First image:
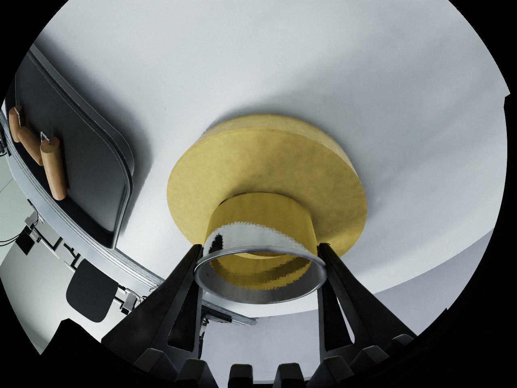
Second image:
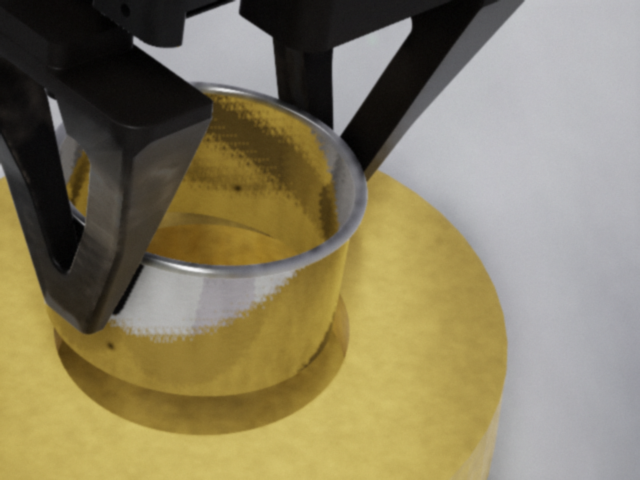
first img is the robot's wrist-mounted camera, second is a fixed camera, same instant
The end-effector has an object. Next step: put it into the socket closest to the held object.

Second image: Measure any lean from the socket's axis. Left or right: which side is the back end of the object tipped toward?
Right
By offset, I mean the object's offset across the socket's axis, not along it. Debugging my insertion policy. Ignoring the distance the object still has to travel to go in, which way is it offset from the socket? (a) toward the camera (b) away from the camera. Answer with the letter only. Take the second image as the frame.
b
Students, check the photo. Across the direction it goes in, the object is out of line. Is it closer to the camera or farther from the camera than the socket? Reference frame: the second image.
Farther
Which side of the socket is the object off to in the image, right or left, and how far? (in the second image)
Left, 2.9 mm
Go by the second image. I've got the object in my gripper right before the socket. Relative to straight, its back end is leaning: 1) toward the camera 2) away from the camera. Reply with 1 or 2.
2
